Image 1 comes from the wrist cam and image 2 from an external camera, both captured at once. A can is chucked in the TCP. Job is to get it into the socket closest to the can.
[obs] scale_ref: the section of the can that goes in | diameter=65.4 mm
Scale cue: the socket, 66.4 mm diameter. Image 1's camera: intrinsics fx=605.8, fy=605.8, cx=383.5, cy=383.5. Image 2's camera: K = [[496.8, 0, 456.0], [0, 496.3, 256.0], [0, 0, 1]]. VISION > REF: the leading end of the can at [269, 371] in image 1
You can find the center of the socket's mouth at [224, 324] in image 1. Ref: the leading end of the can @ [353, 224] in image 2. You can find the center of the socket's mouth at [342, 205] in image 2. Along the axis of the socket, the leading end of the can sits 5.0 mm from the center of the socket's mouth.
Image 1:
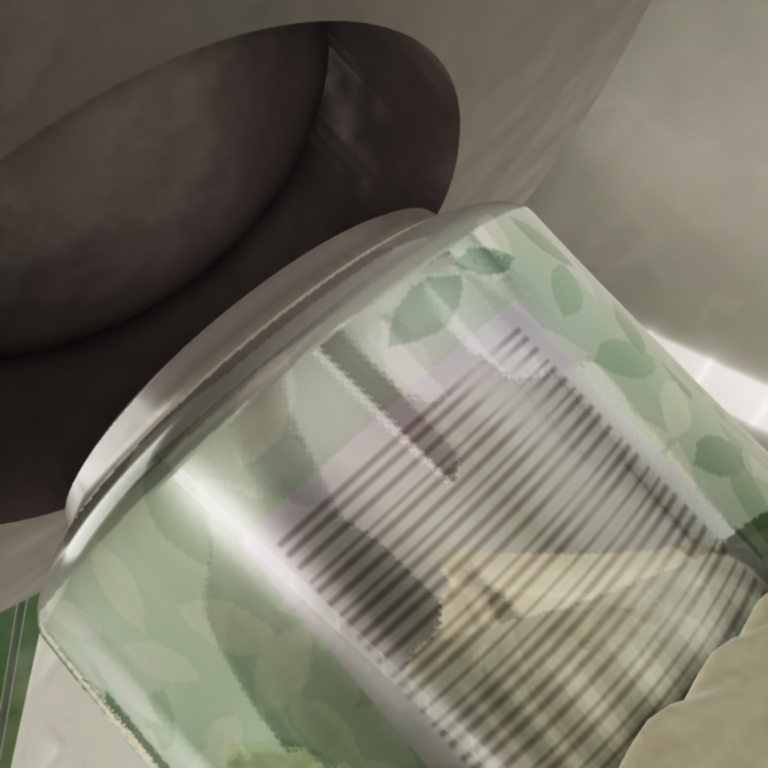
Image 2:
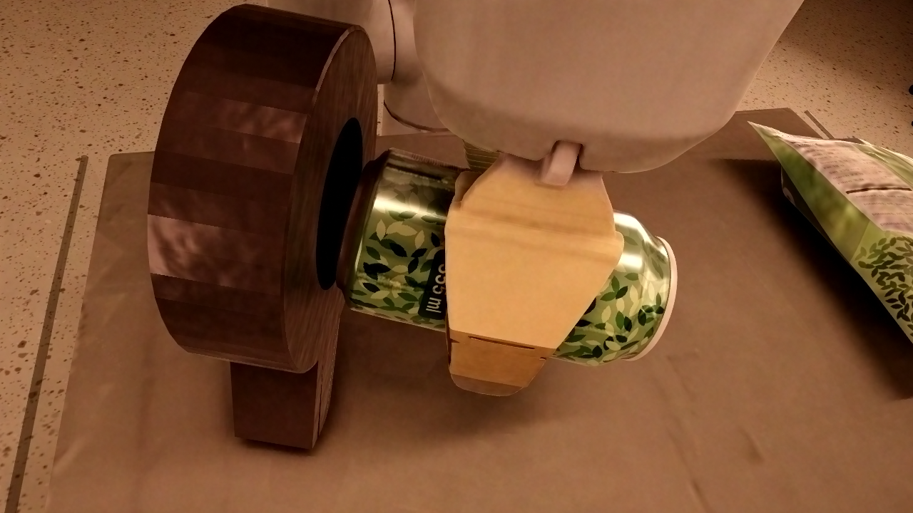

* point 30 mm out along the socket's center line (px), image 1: [404, 550]
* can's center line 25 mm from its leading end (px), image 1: [414, 535]
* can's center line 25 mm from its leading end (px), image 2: [415, 240]
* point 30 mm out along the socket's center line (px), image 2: [418, 219]
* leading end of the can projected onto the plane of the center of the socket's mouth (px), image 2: [340, 221]
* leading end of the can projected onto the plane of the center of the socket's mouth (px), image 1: [244, 339]
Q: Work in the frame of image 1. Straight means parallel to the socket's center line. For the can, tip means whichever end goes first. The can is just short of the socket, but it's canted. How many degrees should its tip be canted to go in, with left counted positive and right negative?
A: -2.8°
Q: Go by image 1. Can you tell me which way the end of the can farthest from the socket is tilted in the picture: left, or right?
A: Right
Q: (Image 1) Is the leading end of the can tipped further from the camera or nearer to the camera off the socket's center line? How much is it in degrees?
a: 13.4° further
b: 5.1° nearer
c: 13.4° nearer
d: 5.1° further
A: b
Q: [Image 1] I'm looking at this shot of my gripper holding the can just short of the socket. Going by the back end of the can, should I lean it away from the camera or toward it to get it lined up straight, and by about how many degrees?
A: Toward the camera, 5.1°
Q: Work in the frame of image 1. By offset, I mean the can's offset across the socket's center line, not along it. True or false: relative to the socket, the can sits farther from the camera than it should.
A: True
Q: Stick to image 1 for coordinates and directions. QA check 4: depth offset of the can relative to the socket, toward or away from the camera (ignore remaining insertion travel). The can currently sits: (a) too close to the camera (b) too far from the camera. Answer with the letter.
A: b
